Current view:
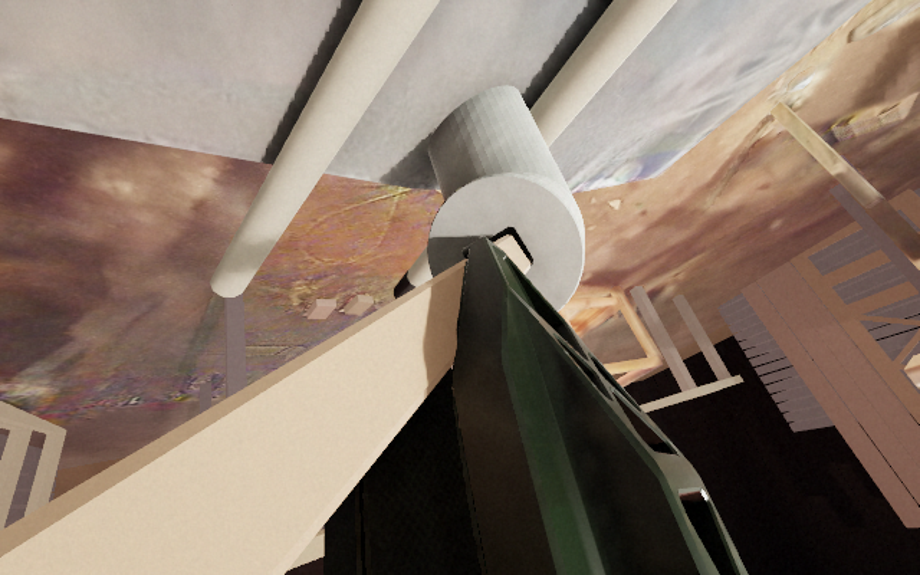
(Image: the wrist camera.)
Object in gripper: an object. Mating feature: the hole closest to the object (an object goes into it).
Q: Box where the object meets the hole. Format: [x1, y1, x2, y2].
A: [420, 190, 590, 360]
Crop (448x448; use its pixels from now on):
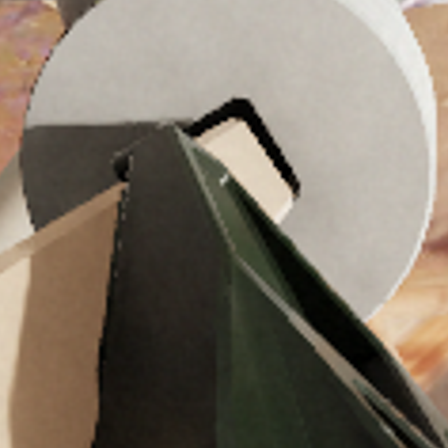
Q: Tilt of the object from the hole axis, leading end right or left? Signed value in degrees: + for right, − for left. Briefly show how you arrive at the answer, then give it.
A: Leading end at x=213, y=194
30 mm back along its center line: x=119, y=273
If it were straight, that would be at x=134, y=290
The difference has a component of 15.6 px left
At about 12.52 px/mm, that's 15.6 / 12.52 = 1.2 mm
Its back end leans asin(1.2 / 30) = 2° that way, so its leading end points right
=> 2
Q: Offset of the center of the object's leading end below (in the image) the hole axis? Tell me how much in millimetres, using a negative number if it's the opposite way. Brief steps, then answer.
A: Leading end at x=213, y=194, hole at x=213, y=178
Gap along the axis ≈ 2.5 mm
Pushed straight in, it lands at x=218, y=188
Its miss has a component of 9.9 px down in the image
Scale that way ≈ 9.13 px/mm
Offset = 9.9 / 9.13 = 1.1 mm
=> 1.1
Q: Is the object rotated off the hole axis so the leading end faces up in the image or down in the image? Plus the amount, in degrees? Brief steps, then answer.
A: Leading end at x=213, y=194
30 mm back along its center line: x=119, y=273
If it were straight, that would be at x=134, y=290
The difference has a component of 14.9 px up in the image
At about 12.21 px/mm, that's 14.9 / 12.21 = 1.2 mm
Its back end leans asin(1.2 / 30) = 2° that way, so its leading end points down in the image
=> 2 deg down
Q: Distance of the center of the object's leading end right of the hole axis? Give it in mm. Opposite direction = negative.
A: 0.6
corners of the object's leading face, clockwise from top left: x=132, y=187, x=237, y=113, x=299, y=202, x=190, y=271
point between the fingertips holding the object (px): x=36, y=221
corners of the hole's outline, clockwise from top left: x=124, y=164, x=244, y=90, x=306, y=193, x=184, y=260
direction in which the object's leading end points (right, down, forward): [0.34, -0.26, 0.90]
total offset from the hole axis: 1.2 mm
